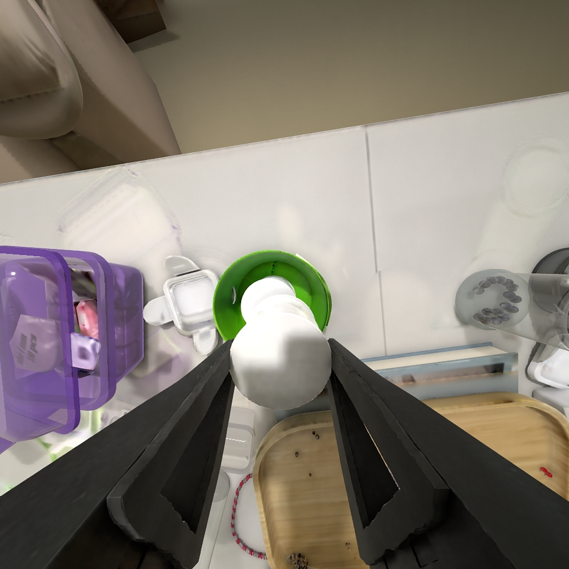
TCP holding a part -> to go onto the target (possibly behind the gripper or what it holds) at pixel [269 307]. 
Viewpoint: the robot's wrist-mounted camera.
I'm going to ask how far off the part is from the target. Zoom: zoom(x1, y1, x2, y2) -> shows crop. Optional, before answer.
zoom(210, 220, 350, 360)
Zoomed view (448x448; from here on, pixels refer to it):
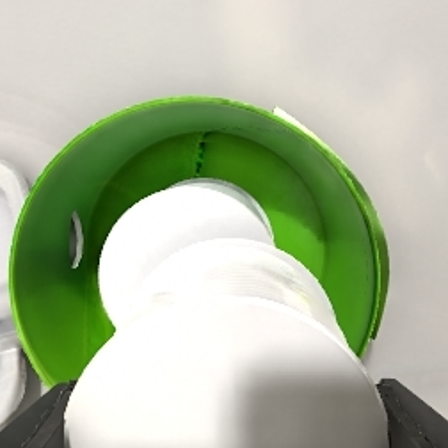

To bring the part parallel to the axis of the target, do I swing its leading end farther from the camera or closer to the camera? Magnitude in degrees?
1 deg farther

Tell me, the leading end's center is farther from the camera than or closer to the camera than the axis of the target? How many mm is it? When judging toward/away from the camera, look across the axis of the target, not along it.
6.4 mm farther

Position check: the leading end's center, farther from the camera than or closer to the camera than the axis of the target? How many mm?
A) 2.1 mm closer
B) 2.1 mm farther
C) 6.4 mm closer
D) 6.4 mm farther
D

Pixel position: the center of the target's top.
(189, 278)

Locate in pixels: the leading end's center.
(230, 342)

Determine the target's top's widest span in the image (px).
184

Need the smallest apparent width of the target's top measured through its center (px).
179

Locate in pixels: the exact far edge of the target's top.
(168, 365)

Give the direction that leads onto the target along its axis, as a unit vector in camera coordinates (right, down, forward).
[0.02, -0.10, 0.99]

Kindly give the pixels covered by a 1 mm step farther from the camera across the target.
3.7

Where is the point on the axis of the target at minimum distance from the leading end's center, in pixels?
(179, 301)

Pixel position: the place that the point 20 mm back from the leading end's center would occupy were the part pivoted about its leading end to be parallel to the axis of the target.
(227, 379)
